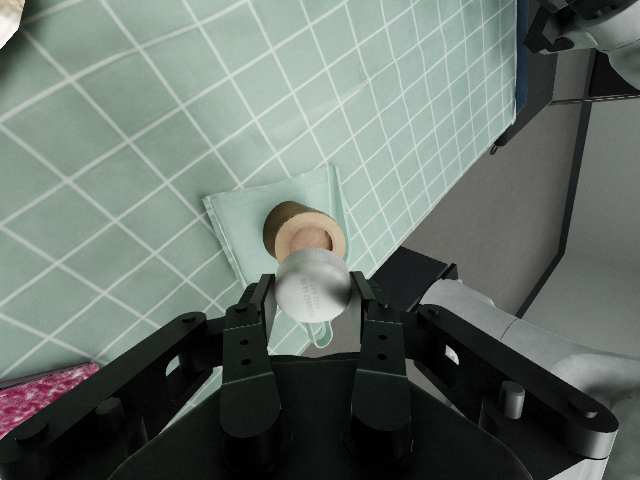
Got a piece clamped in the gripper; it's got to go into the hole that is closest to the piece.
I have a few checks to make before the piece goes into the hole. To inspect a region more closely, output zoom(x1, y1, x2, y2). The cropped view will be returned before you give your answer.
zoom(200, 200, 370, 370)
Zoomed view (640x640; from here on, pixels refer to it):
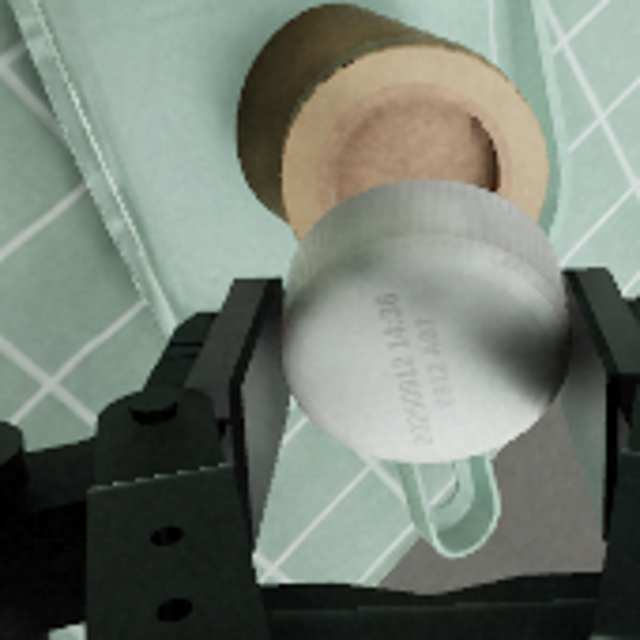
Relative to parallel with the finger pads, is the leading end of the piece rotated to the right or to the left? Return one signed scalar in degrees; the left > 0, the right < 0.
0
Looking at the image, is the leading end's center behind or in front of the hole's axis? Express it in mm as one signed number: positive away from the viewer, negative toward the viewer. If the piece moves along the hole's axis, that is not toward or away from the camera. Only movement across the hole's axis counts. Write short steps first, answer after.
Leading end at (425, 292), hole at (415, 178)
Gap along the axis ≈ 102.2 mm
Pushed straight in, it lands at (389, 123)
Its miss has a component of 59.1 px toward the viewer
Scale that way ≈ 3.87 px/mm
Offset = 59.1 / 3.87 = 15.3 mm
Answer: -15.3
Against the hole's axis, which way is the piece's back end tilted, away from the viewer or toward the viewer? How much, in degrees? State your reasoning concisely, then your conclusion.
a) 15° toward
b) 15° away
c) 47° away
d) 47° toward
If it were straight, the piece would be seen about 24° from end-on
It's seen about 39° from end-on
Its back end leans 39 - 24 = 15° away from the viewer, so its leading end points toward the viewer
Answer: b
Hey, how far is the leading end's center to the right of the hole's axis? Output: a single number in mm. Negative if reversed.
-3.2
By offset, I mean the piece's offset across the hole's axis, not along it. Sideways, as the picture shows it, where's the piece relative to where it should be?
Too far left
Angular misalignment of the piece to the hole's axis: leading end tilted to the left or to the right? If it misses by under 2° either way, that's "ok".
Right
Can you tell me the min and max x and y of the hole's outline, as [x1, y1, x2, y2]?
[329, 95, 499, 258]
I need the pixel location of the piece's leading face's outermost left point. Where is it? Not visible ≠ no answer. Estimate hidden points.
(290, 314)
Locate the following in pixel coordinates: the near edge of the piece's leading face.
(393, 180)
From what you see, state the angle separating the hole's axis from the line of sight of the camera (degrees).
18
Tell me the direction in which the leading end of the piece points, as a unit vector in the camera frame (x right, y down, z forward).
[-0.04, -0.52, 0.86]
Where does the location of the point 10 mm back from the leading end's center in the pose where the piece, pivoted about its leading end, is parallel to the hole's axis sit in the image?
(430, 321)
